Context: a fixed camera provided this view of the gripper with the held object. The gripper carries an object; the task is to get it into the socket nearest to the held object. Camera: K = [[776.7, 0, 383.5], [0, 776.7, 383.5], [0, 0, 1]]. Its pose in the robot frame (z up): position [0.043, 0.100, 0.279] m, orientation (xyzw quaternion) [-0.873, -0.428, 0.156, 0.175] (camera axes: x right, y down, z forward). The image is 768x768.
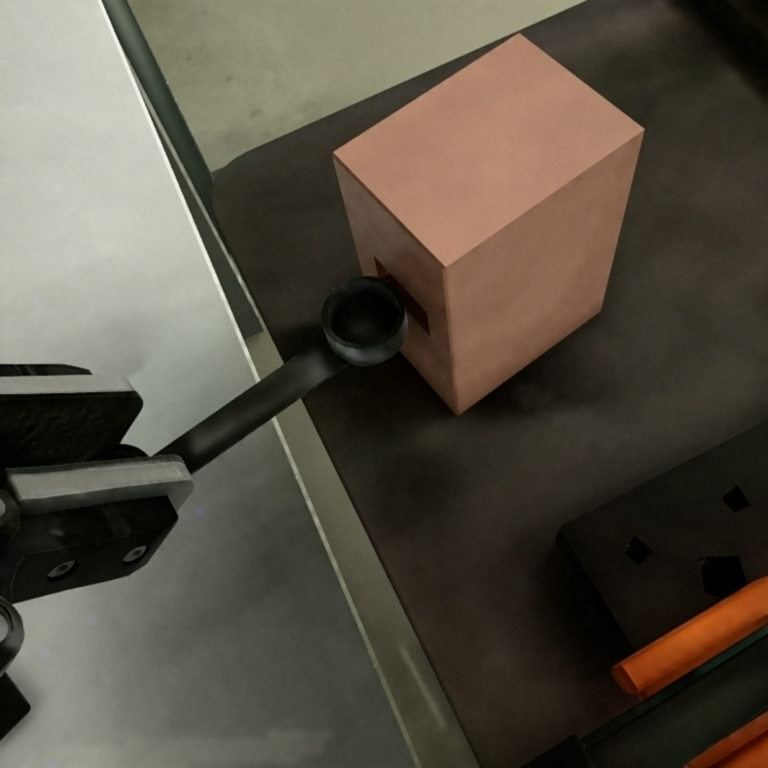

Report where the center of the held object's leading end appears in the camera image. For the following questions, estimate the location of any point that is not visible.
(398,297)
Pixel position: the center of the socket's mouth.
(401,296)
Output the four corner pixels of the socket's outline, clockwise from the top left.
(373,254), (427,312), (430,336), (379,280)
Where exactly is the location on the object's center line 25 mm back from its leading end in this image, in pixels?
(309,360)
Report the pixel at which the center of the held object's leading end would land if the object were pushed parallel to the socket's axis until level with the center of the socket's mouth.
(403,294)
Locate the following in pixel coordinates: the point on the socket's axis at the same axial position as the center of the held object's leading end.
(397,299)
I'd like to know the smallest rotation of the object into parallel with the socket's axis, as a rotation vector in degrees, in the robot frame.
[0, 0, -1]
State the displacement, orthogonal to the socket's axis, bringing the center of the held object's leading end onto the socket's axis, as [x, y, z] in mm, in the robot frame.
[-0.7, 0.0, -1.6]
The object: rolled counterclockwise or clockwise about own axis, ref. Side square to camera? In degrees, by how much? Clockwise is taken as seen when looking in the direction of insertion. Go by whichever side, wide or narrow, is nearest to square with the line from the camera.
27 degrees counterclockwise
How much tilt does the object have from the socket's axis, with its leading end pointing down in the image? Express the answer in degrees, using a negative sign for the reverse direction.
-1
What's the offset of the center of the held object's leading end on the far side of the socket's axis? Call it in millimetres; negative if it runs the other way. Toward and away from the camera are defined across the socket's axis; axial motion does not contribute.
-1.8
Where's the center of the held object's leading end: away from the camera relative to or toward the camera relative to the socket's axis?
toward
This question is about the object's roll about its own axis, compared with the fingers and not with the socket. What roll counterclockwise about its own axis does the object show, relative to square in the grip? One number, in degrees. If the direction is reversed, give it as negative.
-1
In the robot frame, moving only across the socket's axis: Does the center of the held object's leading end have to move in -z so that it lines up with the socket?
yes
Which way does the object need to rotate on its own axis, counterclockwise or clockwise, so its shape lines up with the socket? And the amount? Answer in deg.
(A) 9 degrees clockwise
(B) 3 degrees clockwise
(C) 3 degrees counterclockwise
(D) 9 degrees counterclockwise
C
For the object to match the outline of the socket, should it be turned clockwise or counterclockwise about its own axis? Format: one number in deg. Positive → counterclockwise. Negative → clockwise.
3
